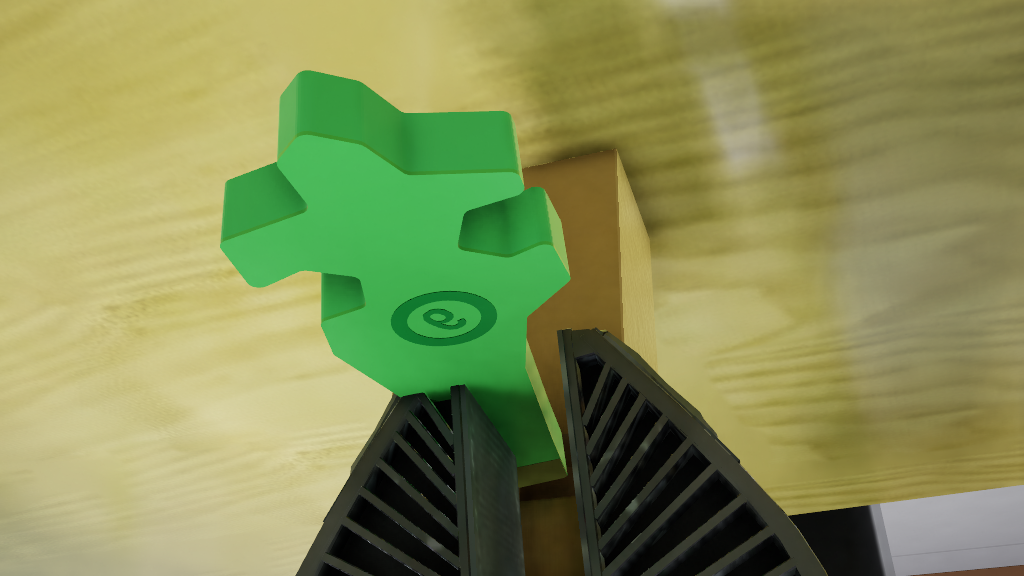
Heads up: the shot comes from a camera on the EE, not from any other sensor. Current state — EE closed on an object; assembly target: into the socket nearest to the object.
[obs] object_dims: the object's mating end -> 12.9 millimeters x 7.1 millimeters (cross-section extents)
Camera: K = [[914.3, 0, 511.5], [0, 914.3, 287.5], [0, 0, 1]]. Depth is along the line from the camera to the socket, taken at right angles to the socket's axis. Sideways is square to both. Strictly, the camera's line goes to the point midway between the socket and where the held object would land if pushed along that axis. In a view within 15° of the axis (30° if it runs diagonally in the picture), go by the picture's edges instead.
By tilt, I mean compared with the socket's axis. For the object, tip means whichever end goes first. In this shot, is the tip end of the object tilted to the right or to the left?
It's tilted to the left.
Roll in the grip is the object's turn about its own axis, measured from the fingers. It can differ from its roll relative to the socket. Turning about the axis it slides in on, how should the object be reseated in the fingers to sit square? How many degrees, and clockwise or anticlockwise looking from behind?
1.8 degrees clockwise
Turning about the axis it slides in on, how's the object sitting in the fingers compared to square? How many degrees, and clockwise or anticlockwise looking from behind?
1.8 degrees anticlockwise
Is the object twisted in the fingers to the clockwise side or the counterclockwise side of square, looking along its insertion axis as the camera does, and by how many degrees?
the counterclockwise side, 1.8 degrees
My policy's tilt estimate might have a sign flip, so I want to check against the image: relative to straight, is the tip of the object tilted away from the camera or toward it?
The tip is tilted away from the camera.
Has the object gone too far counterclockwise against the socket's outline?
Yes
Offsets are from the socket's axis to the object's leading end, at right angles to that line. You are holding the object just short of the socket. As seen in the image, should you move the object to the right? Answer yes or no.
Yes
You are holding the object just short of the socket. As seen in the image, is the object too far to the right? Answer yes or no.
No
